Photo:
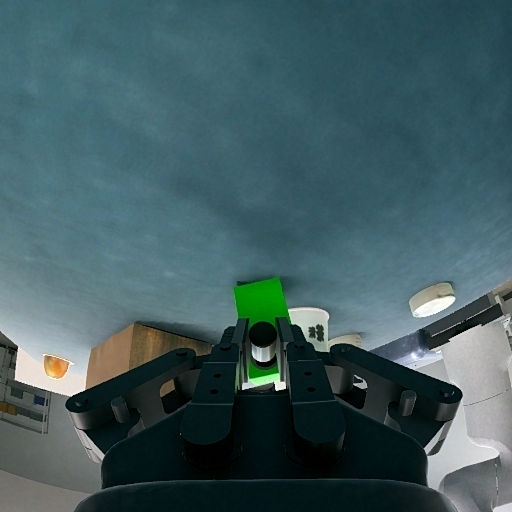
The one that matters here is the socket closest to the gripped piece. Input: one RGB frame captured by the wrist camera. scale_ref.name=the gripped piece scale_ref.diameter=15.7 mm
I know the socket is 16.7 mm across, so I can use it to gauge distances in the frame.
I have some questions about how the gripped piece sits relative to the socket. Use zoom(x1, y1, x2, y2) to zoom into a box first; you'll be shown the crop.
zoom(180, 300, 280, 400)
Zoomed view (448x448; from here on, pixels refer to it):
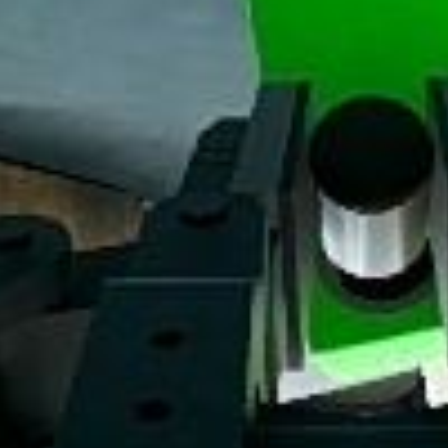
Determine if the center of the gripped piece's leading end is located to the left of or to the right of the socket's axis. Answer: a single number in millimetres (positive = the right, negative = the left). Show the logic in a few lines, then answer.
Leading end at (373, 224), socket at (381, 247)
Gap along the axis ≈ 10.8 mm
Pushed straight in, it lands at (379, 242)
Its miss has a component of 1.5 px to the left
Scale that way ≈ 6.67 px/mm
Offset = 1.5 / 6.67 = 0.2 mm
Final answer: -0.2
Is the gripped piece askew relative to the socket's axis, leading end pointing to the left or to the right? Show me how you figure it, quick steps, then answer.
Leading end at (373, 224)
30 mm back along its center line: (371, 161)
If it were straight, that would be at (351, 163)
The difference has a component of 19.7 px to the right
At about 8.41 px/mm, that's 19.7 / 8.41 = 2.3 mm
Its back end leans asin(2.3 / 30) = 4° that way, so its leading end points to the left
Final answer: left
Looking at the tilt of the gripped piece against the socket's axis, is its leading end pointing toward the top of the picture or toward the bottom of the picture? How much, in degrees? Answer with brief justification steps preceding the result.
Leading end at (373, 224)
30 mm back along its center line: (371, 161)
If it were straight, that would be at (351, 163)
The difference has a component of 1.5 px toward the top of the picture
At about 7.93 px/mm, that's 1.5 / 7.93 = 0.2 mm
Its back end leans asin(0.2 / 30) = 0° that way
Final answer: 0°
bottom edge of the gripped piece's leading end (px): (374, 278)
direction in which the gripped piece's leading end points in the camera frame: [0.03, 0.57, 0.82]
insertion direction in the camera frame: [0.11, 0.57, 0.82]
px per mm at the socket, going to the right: 6.7
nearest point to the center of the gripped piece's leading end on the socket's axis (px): (375, 230)
